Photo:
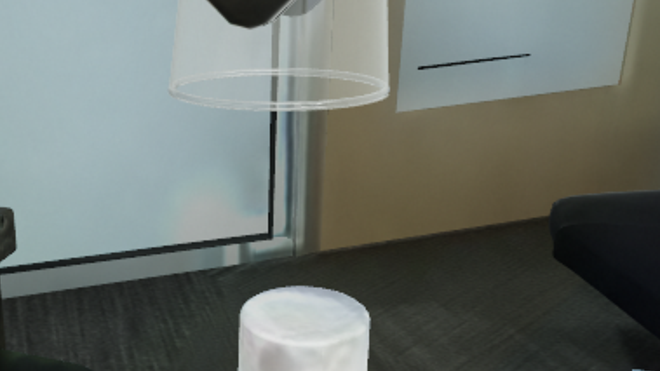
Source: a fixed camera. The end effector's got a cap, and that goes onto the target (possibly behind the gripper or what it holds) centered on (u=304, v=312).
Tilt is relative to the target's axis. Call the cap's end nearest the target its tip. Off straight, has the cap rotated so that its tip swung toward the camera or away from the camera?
Toward the camera
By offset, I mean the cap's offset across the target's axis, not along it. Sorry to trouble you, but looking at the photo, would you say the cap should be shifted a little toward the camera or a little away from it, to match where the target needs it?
toward
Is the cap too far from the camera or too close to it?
Too far from the camera, by 3 mm.
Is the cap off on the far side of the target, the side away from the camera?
Yes
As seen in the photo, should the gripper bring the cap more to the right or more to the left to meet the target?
It should bring it more to the right.
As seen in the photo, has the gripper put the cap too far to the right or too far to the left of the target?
It has put it too far to the left.
